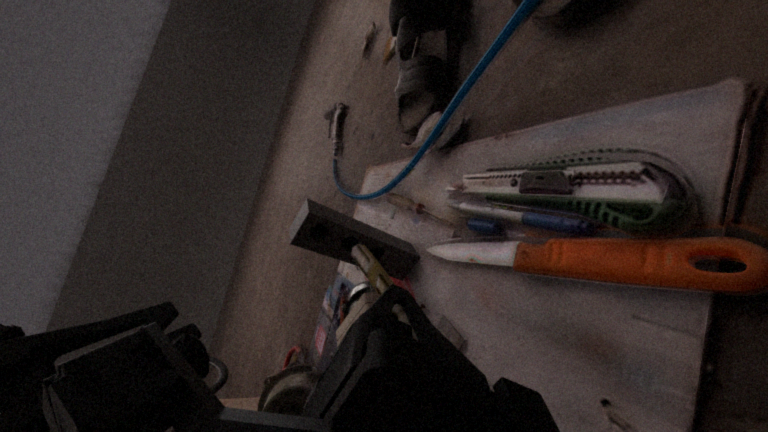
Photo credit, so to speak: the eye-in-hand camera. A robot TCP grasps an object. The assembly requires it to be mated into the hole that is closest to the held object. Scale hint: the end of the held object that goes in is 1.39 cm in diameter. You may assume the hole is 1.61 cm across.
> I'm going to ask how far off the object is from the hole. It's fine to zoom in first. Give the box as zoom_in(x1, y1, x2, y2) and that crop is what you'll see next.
zoom_in(320, 190, 420, 290)
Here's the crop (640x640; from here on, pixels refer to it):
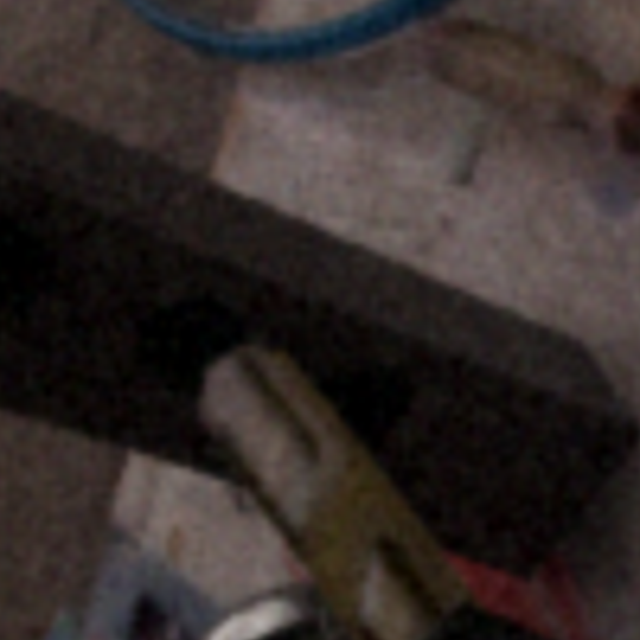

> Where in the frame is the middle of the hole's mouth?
[189, 344]

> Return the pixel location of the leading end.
[229, 366]

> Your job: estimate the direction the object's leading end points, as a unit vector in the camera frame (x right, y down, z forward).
[-0.53, -0.54, 0.65]

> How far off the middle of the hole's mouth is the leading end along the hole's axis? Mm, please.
14.1 mm

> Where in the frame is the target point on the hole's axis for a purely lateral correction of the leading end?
[211, 404]

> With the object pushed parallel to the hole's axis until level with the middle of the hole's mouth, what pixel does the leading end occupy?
[207, 307]

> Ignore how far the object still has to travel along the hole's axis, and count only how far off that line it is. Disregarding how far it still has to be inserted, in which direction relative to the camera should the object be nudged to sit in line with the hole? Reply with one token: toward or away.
away

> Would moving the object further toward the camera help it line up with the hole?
No

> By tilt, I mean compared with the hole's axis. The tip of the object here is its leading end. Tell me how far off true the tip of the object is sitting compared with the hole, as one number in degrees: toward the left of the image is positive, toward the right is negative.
12°

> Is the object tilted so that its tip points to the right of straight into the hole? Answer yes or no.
no

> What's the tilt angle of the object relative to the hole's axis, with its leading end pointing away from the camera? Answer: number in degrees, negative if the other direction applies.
-11

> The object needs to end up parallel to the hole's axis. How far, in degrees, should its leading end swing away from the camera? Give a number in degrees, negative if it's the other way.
11
